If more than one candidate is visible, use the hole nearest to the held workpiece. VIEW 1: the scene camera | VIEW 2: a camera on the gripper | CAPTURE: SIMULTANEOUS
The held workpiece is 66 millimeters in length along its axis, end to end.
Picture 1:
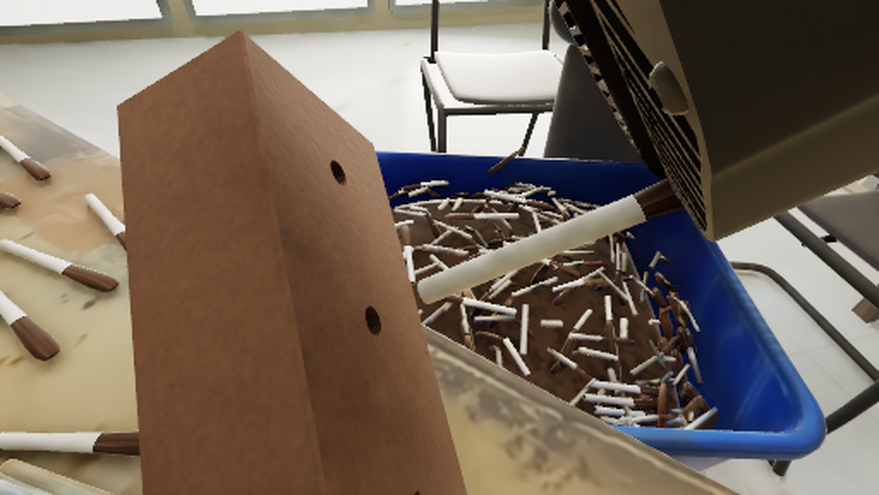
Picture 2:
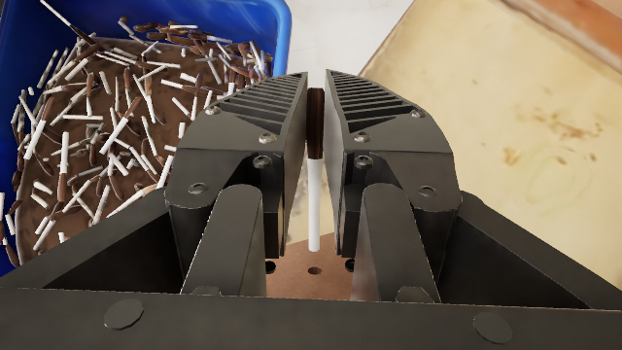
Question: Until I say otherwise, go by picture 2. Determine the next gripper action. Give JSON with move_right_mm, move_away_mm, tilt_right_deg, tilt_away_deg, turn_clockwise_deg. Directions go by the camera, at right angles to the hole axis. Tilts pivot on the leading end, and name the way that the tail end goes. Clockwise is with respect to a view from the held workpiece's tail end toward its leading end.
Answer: {"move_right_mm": 0.4, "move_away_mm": 2.3, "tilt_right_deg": 0, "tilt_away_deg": 2, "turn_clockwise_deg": 0}

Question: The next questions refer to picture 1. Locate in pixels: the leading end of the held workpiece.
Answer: (423, 292)

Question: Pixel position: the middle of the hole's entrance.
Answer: (373, 320)

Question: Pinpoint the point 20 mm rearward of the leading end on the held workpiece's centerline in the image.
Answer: (522, 253)

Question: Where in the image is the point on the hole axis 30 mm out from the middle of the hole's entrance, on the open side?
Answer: (516, 269)

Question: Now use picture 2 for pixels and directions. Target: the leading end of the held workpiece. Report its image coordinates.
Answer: (314, 248)

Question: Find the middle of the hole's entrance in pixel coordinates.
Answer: (314, 270)

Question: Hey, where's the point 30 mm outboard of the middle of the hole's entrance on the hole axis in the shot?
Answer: (315, 207)

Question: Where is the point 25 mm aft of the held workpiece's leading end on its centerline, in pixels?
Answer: (314, 194)

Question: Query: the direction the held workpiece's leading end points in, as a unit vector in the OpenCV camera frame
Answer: [0.00, 0.93, 0.37]

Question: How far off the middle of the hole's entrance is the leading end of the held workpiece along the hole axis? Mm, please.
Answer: 12.3 mm

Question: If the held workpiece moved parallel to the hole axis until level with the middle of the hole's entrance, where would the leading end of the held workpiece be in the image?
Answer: (313, 273)

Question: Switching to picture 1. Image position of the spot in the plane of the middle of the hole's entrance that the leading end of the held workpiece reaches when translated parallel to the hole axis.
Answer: (367, 313)

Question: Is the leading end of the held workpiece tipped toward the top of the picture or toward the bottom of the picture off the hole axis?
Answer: down

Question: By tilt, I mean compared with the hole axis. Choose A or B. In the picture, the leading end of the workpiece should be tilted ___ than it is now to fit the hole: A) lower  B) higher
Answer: B
